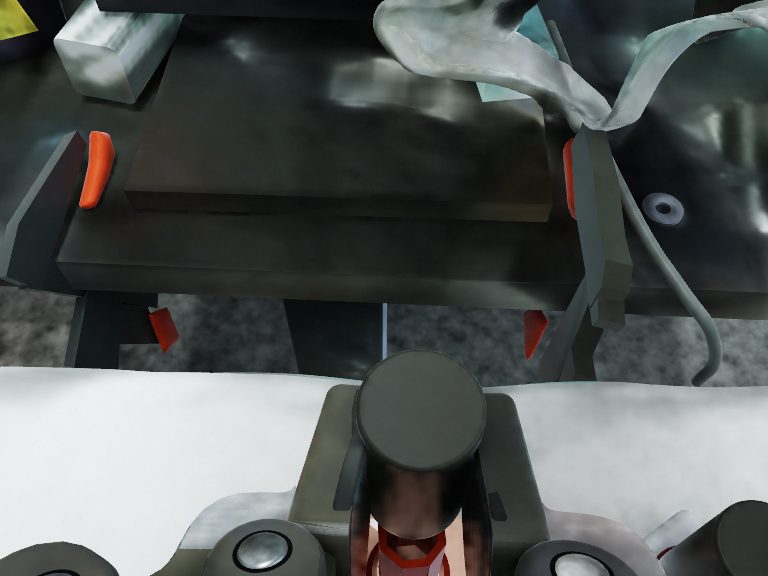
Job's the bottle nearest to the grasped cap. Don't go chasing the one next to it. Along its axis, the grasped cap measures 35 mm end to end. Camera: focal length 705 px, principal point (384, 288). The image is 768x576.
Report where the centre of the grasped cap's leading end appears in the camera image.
(414, 488)
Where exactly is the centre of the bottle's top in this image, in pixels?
(412, 532)
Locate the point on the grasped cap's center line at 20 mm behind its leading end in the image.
(417, 446)
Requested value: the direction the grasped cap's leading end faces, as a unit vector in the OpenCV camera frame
[0.01, 0.54, 0.84]
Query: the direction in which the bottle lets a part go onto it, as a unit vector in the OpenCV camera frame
[0.01, 0.56, 0.83]
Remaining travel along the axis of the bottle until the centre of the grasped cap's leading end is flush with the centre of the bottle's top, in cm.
Hard to tell from nearly end-on: probably 0.10 to 1.50 cm. A look from the side would settle it.
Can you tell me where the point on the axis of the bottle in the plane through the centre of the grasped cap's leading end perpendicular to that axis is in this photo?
(413, 513)
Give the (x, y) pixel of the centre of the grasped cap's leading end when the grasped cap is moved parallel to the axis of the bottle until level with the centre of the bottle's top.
(412, 508)
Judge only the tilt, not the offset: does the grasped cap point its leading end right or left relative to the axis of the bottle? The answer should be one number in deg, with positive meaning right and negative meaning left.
0.1
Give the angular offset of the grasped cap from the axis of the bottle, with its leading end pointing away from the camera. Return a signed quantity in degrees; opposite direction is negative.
1.0
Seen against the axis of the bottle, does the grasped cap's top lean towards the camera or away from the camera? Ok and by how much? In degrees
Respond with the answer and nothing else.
1.0 degrees towards
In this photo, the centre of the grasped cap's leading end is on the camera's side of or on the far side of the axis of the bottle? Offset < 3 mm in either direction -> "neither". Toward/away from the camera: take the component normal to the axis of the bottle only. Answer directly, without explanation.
far side
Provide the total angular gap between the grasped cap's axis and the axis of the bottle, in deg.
1.0
